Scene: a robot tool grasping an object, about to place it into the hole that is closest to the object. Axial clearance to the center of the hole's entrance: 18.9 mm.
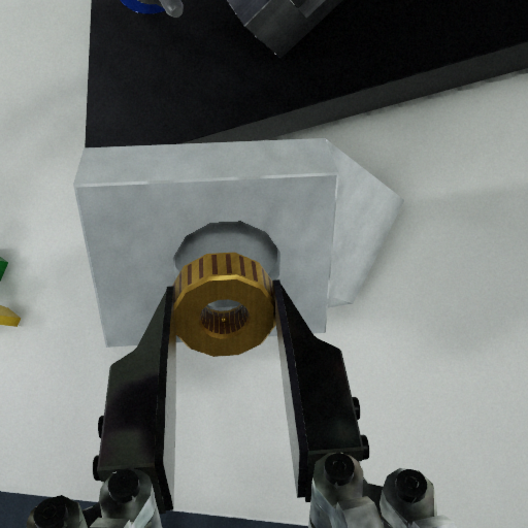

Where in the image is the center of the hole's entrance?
(227, 266)
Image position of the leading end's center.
(222, 292)
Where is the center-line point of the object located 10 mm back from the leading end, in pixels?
(224, 314)
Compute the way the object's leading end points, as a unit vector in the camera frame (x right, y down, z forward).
[-0.09, -0.57, 0.81]
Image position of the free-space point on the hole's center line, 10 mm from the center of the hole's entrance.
(229, 286)
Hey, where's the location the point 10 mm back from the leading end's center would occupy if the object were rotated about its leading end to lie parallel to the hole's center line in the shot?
(224, 315)
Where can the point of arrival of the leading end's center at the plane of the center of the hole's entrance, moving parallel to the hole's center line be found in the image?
(219, 253)
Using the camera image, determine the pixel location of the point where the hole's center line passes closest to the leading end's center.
(230, 305)
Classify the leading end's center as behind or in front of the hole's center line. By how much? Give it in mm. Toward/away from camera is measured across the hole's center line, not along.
In front, 5.2 mm
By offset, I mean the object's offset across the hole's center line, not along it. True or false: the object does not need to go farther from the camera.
False
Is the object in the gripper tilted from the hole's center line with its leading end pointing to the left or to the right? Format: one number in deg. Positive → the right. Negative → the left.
0
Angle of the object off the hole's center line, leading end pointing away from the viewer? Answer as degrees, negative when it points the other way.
+1
